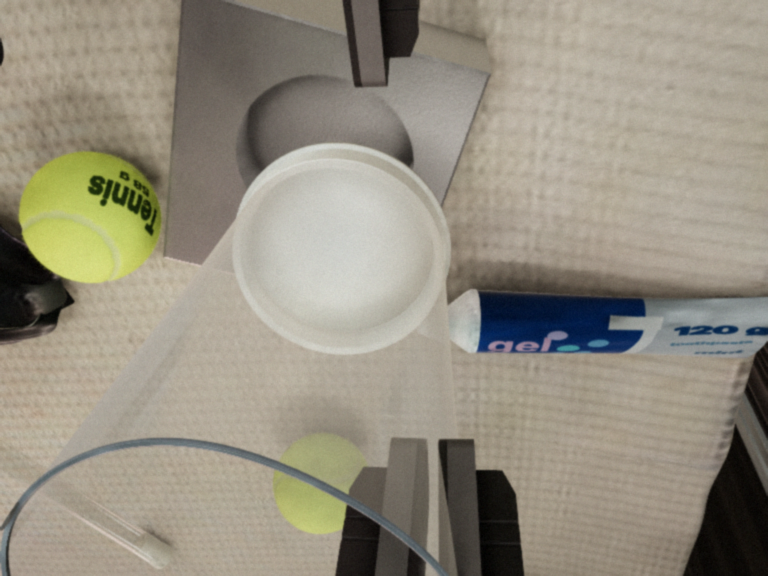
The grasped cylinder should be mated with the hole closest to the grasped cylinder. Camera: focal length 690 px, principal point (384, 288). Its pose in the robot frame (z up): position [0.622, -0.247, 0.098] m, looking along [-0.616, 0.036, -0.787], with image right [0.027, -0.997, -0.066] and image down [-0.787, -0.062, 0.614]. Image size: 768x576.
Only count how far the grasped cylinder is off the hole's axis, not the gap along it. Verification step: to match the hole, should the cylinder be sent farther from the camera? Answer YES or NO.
YES
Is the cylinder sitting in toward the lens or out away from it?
in
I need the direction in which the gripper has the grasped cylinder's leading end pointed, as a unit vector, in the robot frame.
[-0.20, -0.02, -0.98]
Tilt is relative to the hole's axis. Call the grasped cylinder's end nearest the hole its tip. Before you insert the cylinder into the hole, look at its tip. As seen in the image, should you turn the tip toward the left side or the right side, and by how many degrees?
The left side, 4 degrees
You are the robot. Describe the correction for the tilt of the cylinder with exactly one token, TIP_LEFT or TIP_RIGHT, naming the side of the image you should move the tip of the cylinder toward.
TIP_LEFT
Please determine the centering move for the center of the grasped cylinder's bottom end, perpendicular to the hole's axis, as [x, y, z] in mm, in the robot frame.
[-4.5, 16.2, 0.0]
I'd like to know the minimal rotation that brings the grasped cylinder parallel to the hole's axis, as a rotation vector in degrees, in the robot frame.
[1, -12, 0]
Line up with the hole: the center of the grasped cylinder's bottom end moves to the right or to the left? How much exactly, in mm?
14.8 mm left
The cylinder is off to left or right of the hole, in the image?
Right
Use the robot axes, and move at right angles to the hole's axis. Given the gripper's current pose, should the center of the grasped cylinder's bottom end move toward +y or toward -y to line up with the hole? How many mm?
16.2 mm +y
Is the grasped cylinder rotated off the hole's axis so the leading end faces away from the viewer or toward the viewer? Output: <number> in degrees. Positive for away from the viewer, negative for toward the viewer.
11
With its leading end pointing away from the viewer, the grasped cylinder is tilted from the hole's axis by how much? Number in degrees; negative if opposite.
11
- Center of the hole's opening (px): (324, 162)
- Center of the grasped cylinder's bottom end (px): (342, 248)
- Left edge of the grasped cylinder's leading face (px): (237, 219)
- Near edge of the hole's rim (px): (343, 78)
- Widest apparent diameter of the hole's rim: 180 px
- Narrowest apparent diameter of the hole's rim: 158 px
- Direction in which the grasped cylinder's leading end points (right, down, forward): [0.08, -0.44, 0.89]
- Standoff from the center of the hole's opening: 72.2 mm
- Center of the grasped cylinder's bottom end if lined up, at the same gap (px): (297, 255)
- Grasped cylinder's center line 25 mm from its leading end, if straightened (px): (333, 291)
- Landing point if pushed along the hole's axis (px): (361, 154)
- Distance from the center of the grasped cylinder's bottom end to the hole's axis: 16.9 mm
